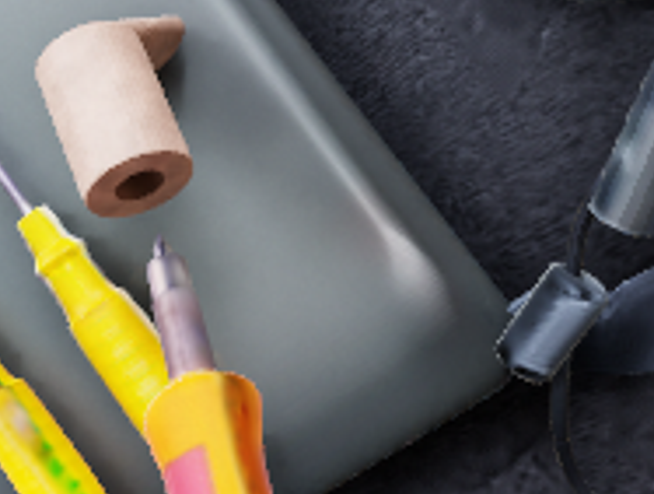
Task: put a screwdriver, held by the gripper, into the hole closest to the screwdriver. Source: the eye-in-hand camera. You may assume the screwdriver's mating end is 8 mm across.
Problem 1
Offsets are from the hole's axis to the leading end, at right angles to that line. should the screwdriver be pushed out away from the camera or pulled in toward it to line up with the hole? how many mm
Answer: pulled in toward the camera, 6 mm
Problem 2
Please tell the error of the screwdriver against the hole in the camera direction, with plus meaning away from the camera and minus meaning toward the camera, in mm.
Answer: +6 mm
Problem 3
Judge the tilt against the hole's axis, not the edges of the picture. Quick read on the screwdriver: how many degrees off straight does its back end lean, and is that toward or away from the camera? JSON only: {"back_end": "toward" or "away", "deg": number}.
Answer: {"back_end": "toward", "deg": 17}
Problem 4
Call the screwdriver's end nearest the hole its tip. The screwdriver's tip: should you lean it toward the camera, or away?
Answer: toward
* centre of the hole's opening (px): [140, 185]
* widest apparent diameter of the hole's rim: 53 px
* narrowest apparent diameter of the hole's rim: 26 px
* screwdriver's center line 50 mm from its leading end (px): [217, 470]
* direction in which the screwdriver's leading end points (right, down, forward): [-0.18, -0.72, 0.67]
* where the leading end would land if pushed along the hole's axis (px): [144, 200]
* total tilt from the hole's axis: 18°
